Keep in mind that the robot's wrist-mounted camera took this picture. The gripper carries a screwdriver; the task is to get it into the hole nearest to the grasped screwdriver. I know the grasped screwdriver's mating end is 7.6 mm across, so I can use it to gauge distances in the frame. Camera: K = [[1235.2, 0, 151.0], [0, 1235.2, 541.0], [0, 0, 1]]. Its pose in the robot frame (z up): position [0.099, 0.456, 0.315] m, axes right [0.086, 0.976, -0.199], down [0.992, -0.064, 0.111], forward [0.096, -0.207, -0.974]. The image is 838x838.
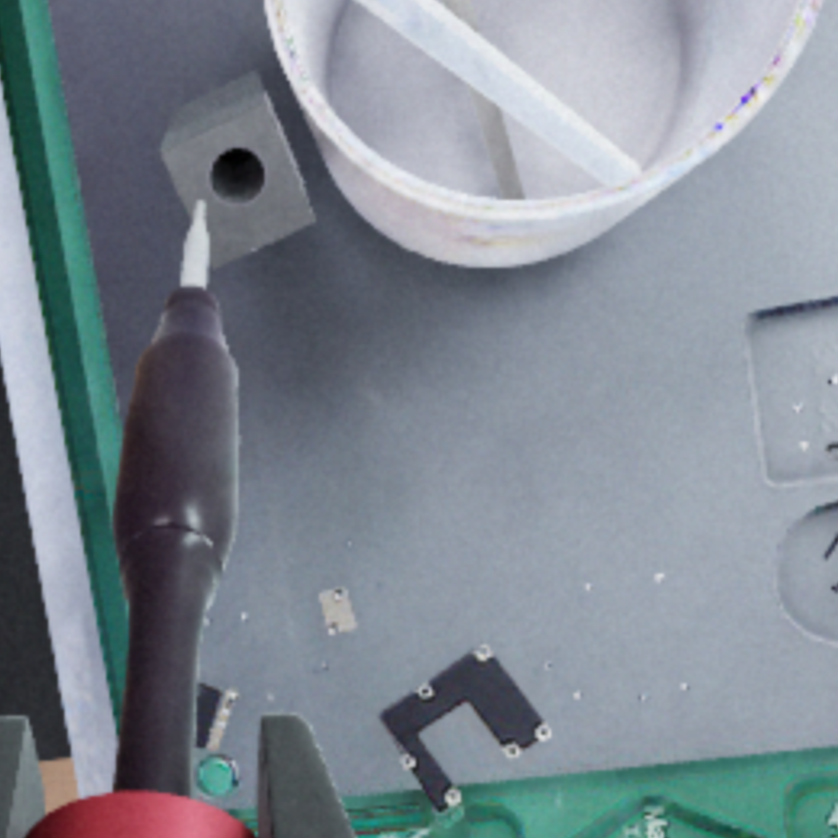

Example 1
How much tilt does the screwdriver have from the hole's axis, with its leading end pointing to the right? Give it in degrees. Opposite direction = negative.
1

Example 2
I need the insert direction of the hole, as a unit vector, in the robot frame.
[-0.33, -0.11, -0.94]

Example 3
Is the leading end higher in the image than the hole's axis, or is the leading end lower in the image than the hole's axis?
lower

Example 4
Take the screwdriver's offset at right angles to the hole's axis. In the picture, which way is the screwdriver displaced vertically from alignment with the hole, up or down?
Down

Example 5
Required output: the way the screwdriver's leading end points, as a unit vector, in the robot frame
[-0.53, -0.06, -0.85]

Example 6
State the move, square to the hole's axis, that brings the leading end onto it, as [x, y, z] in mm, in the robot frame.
[-1.8, 5.9, 0.0]

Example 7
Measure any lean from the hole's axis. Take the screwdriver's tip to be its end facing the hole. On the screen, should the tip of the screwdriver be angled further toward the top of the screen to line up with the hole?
No

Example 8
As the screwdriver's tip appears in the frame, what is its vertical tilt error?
Tip tilted up

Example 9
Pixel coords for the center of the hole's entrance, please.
(237, 176)

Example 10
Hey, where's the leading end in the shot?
(200, 201)

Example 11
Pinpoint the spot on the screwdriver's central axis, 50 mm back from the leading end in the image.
(187, 368)

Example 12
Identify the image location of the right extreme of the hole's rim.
(265, 176)

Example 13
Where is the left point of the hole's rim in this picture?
(210, 176)

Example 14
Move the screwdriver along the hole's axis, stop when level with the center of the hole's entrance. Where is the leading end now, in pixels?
(201, 193)
